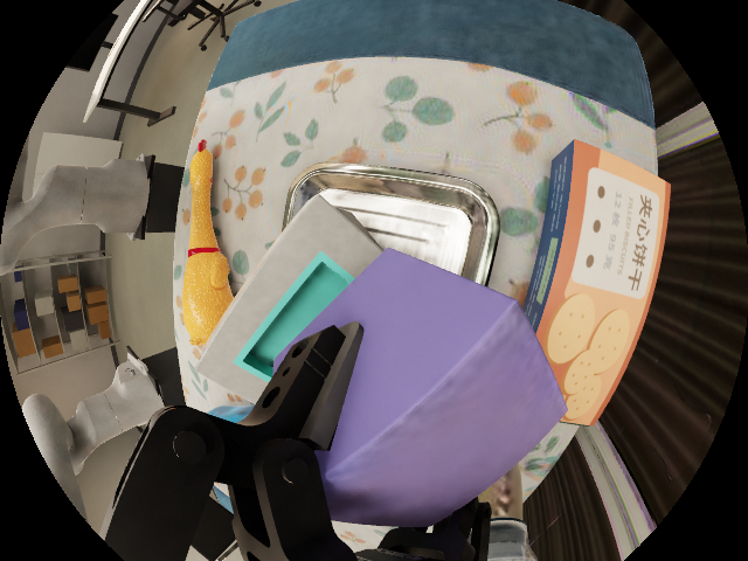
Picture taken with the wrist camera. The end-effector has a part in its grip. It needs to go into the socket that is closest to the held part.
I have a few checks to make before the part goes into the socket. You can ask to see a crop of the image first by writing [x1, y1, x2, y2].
[170, 120, 580, 530]
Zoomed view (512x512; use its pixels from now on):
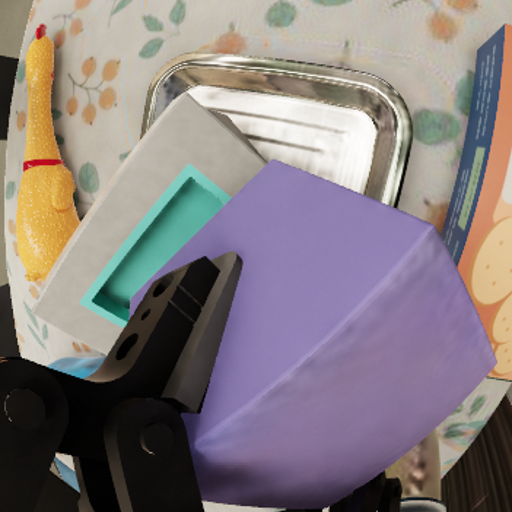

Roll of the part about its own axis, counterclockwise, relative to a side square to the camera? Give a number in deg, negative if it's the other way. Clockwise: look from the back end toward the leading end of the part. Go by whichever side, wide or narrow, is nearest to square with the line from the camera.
14.6

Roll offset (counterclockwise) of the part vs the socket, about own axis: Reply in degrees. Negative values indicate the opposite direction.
-4.1

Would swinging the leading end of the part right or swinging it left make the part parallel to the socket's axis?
Left

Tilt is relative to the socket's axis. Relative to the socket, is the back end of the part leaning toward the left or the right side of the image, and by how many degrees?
Toward the left side, 5.3 degrees

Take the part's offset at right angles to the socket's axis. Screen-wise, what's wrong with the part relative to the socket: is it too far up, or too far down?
It's too far up on the screen.

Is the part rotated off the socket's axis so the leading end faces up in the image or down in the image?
Up

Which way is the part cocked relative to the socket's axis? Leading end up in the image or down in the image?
Up
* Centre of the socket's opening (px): [200, 283]
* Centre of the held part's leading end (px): [265, 286]
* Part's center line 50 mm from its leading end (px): [329, 378]
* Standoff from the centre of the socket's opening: 31.2 mm
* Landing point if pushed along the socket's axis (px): [237, 257]
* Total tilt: 6.0 deg
